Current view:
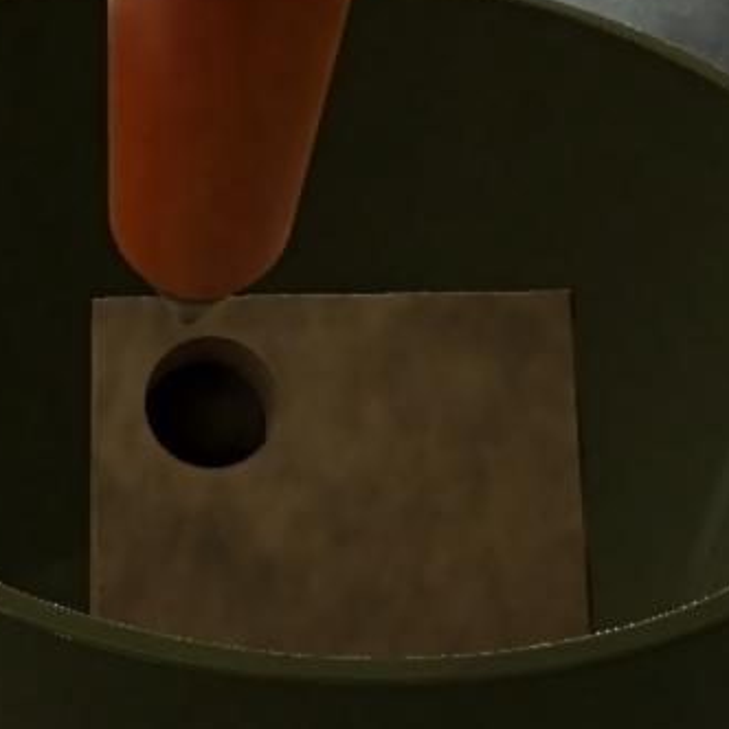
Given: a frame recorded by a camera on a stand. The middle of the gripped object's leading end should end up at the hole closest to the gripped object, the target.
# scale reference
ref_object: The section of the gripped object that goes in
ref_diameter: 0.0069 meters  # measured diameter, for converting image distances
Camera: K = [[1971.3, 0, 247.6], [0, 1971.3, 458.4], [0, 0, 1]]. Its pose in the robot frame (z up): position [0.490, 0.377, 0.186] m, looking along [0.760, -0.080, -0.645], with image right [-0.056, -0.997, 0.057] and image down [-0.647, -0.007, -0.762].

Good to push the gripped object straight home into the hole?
Not yet. Swing the gripped object's rear end 4.9° toward the bottom of the picture, pivoting on its leading end. Move the gripped object 3.5 mm to the right and 1.9 mm toward the bottom of the picture. Then slide it straight in.

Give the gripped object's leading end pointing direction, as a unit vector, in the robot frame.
[0.59, -0.01, -0.80]

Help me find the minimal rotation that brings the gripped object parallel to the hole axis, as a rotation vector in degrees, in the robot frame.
[0, -5, 0]

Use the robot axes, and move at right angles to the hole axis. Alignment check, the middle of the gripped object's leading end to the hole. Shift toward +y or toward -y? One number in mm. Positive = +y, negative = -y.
-3.5

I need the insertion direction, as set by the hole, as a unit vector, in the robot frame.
[0.66, 0.00, -0.75]

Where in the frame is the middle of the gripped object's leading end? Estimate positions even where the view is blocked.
(187, 315)

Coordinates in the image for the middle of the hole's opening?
(211, 401)

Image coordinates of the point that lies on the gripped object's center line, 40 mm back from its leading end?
(214, 104)

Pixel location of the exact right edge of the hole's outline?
(278, 402)

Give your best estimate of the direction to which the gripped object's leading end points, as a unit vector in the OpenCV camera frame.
[-0.07, 0.23, 0.97]

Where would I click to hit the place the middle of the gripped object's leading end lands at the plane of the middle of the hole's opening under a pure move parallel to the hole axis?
(172, 380)

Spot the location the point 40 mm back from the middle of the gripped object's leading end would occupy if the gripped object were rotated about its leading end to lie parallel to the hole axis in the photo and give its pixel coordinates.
(222, 162)

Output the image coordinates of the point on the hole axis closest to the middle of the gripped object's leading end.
(233, 340)
